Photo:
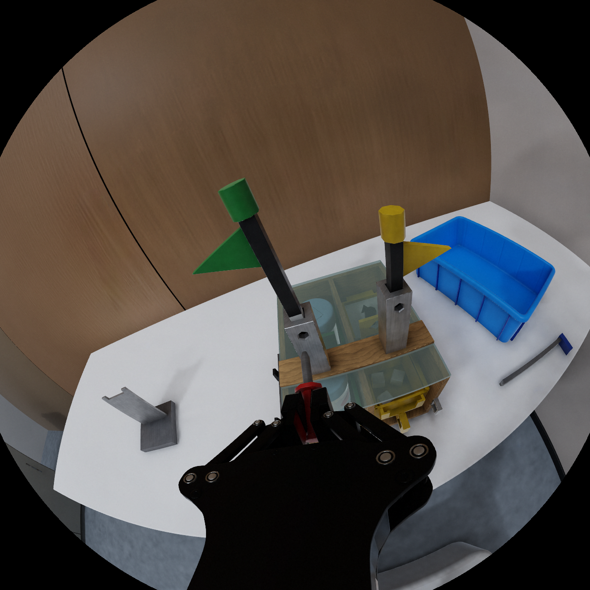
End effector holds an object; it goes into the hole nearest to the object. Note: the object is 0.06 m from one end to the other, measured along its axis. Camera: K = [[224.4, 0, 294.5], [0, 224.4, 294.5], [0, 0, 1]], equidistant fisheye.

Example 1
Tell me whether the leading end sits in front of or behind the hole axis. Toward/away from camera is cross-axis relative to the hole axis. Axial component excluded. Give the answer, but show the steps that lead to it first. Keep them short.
Leading end at (304, 352), hole at (303, 335)
Gap along the axis ≈ 11.2 mm
Pushed straight in, it lands at (302, 339)
Its miss has a component of 3.5 px away from the viewer
Scale that way ≈ 0.9 px/mm
Offset = 3.5 / 0.9 = 3.9 mm
So: behind

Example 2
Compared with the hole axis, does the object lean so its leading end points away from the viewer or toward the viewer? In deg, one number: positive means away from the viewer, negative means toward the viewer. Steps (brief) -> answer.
Leading end at (304, 352)
50 mm back along its center line: (313, 423)
If it were straight, that would be at (314, 423)
The difference has a component of 0.3 px away from the viewer
At about 0.51 px/mm, that's 0.3 / 0.51 = 0.6 mm
Its back end leans asin(0.6 / 50) = 1° that way, so its leading end points toward the viewer
So: -1

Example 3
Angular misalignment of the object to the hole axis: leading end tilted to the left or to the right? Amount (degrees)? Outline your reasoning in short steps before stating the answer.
Leading end at (304, 352)
50 mm back along its center line: (313, 423)
If it were straight, that would be at (314, 423)
The difference has a component of 0.8 px to the left
At about 1.83 px/mm, that's 0.8 / 1.83 = 0.4 mm
Its back end leans asin(0.4 / 50) = 0° that way
So: 0°

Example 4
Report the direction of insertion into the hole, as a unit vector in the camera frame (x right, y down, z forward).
[-0.08, -0.63, 0.77]

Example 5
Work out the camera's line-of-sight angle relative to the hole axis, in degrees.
50

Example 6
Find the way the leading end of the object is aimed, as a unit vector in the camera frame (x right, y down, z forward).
[-0.08, -0.64, 0.76]
